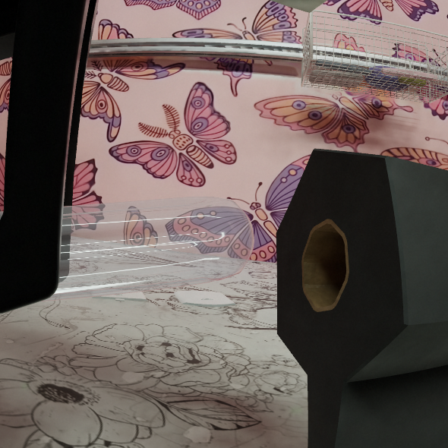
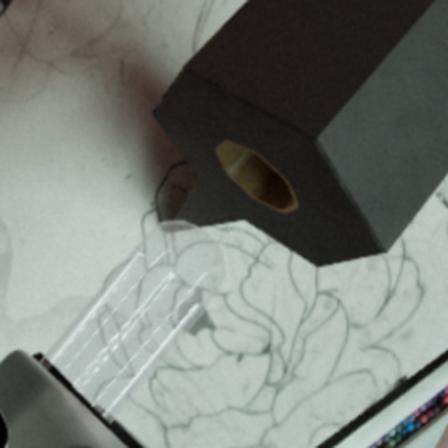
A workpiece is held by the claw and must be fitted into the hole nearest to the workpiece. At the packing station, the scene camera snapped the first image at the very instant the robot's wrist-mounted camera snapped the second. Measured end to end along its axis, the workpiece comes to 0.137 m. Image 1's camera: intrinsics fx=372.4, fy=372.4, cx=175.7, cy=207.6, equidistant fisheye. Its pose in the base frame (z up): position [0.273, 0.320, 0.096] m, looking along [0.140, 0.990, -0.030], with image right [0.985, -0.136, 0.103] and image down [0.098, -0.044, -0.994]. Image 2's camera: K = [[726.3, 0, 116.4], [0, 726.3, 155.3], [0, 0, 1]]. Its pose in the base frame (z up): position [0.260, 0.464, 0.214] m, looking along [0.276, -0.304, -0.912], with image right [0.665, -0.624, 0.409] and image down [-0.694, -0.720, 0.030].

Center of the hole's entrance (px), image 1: (322,266)
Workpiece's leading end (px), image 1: (247,234)
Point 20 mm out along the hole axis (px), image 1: (242,261)
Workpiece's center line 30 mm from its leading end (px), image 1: (110,249)
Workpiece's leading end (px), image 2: (206,233)
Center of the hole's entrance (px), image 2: (255,177)
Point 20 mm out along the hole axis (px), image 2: (196,245)
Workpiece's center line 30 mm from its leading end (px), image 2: (108,350)
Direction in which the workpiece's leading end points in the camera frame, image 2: [0.65, -0.75, 0.08]
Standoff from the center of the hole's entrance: 18.5 mm
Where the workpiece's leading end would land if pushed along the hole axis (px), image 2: (263,168)
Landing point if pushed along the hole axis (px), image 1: (319,240)
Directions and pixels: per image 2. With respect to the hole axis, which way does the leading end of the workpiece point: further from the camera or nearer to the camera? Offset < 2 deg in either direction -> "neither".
Nearer
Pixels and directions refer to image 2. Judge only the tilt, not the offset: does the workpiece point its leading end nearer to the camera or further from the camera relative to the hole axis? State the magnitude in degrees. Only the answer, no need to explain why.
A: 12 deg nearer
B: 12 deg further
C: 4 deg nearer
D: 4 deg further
A
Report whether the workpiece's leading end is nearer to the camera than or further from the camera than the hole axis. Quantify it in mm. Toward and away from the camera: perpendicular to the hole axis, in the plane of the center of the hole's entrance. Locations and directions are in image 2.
Nearer, 6.3 mm
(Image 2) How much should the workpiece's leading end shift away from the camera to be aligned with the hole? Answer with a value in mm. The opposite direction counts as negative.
6.3
